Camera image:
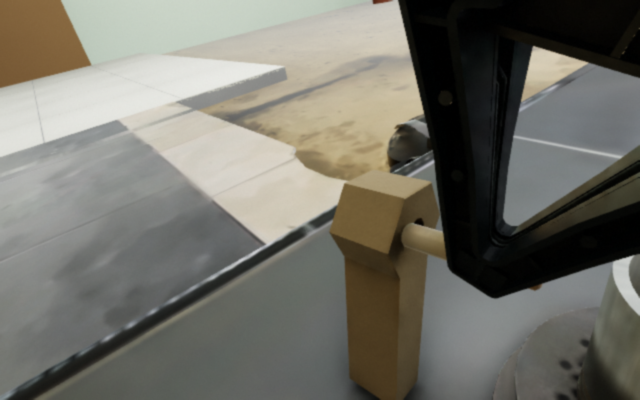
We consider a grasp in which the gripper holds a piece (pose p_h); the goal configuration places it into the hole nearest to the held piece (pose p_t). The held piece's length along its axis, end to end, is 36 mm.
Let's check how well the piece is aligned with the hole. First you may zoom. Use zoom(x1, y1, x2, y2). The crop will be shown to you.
zoom(360, 180, 460, 280)
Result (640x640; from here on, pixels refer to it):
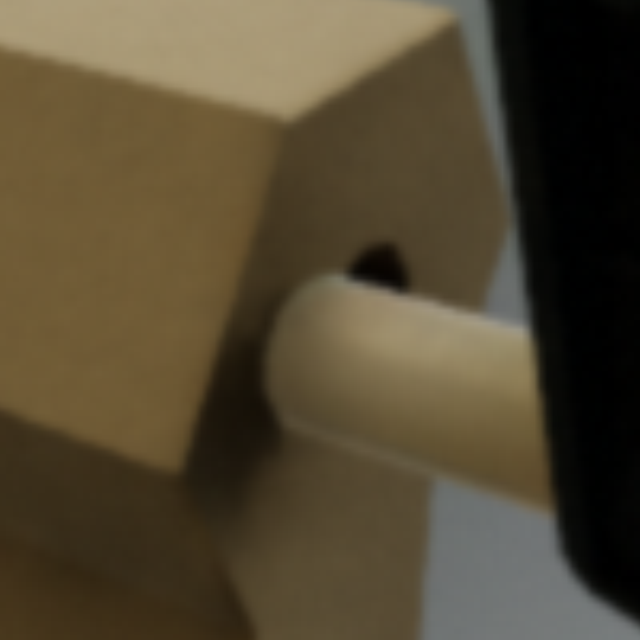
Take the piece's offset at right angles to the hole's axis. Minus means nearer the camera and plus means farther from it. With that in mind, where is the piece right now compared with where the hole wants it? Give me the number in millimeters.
-8 mm
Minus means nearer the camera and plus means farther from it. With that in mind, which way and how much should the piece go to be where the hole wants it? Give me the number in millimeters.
+8 mm
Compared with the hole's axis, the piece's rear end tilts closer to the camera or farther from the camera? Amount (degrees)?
closer, 1°
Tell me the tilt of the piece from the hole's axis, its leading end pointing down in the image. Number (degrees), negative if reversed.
0
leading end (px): [296, 346]
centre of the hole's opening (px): [361, 334]
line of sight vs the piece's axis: 64°
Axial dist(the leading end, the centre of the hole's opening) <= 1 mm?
yes
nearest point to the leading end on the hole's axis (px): [371, 337]
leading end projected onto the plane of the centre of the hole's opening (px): [286, 343]
